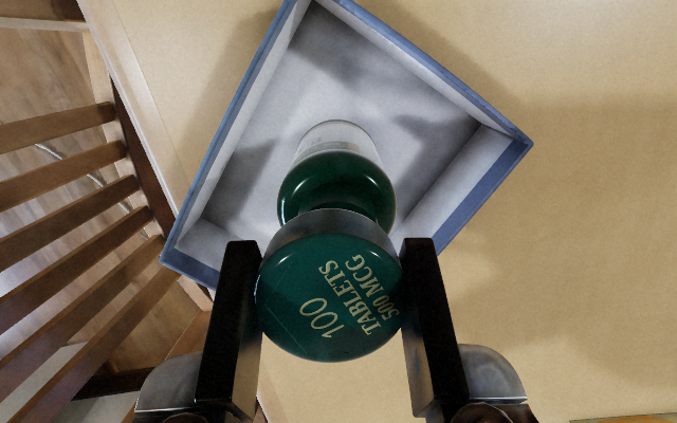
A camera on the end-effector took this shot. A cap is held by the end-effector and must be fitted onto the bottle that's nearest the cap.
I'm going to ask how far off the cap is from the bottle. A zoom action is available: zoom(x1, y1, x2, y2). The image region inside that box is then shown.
zoom(210, 140, 400, 330)
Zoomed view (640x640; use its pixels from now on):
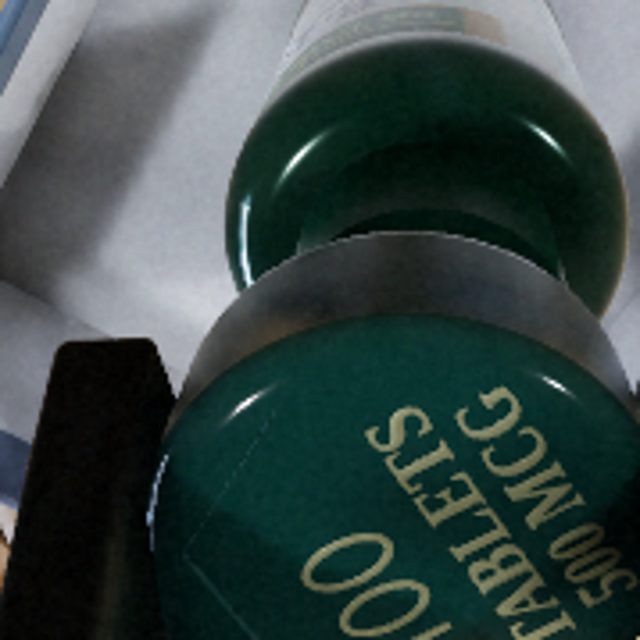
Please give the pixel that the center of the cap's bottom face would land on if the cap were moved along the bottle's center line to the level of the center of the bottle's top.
(409, 328)
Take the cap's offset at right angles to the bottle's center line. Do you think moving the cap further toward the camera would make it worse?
Yes
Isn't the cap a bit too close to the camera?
Yes
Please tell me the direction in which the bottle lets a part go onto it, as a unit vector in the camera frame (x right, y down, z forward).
[-0.01, -0.42, 0.91]
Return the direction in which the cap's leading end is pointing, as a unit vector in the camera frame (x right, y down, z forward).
[-0.02, -0.39, 0.92]
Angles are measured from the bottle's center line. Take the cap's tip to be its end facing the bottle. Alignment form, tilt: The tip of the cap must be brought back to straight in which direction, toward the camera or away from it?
The tip must be brought back 2° toward the camera.
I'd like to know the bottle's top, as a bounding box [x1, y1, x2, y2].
[277, 209, 576, 467]
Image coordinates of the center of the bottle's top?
(427, 344)
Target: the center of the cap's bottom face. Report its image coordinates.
(407, 434)
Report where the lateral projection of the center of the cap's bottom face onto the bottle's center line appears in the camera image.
(427, 451)
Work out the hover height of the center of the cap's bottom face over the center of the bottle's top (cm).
1.9 cm
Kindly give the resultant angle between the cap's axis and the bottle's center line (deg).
2°
